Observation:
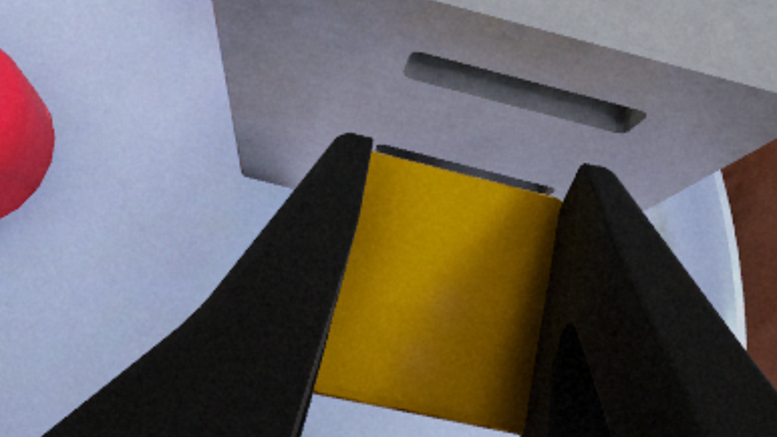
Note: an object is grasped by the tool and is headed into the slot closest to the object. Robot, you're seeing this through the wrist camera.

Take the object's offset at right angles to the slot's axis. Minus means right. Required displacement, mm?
-4 mm
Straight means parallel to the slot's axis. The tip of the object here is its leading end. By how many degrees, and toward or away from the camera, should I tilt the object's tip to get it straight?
4 degrees, away from the camera.
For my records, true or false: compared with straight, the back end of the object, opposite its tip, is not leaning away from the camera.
False
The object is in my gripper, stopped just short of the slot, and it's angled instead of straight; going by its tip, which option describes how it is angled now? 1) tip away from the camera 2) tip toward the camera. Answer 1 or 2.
2
